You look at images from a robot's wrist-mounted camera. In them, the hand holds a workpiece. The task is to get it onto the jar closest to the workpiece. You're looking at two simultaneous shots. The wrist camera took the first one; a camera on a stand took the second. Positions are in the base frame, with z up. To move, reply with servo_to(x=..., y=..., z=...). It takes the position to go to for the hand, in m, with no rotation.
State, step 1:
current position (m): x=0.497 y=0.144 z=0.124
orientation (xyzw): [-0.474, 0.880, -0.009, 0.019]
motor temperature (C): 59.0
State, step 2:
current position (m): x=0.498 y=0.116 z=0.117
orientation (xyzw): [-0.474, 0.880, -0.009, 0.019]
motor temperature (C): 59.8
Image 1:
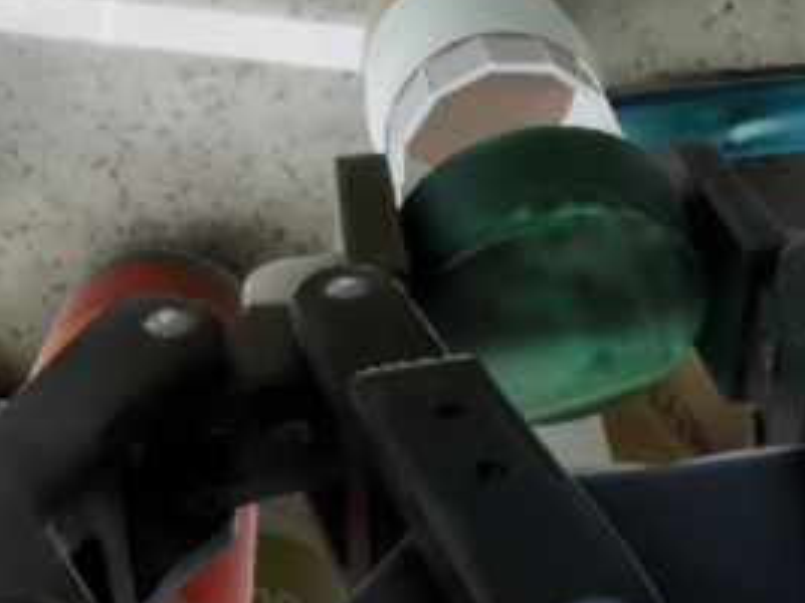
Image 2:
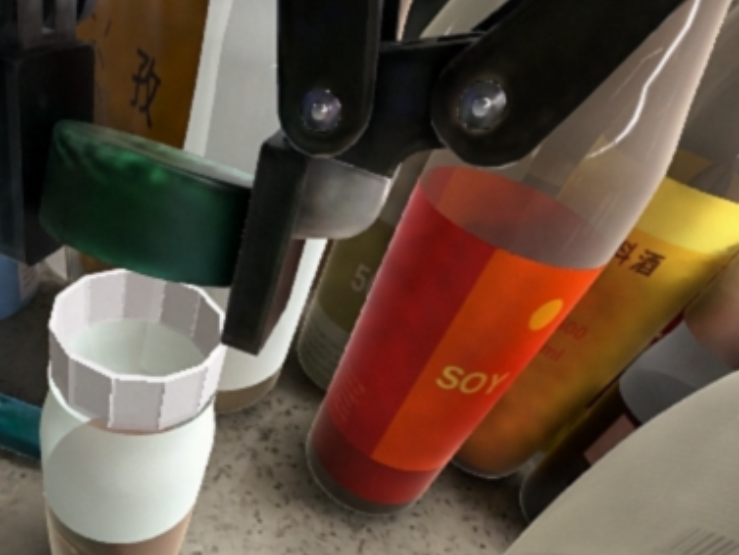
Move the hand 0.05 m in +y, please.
servo_to(x=0.498, y=0.166, z=0.117)

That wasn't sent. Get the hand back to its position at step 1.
servo_to(x=0.497, y=0.144, z=0.124)
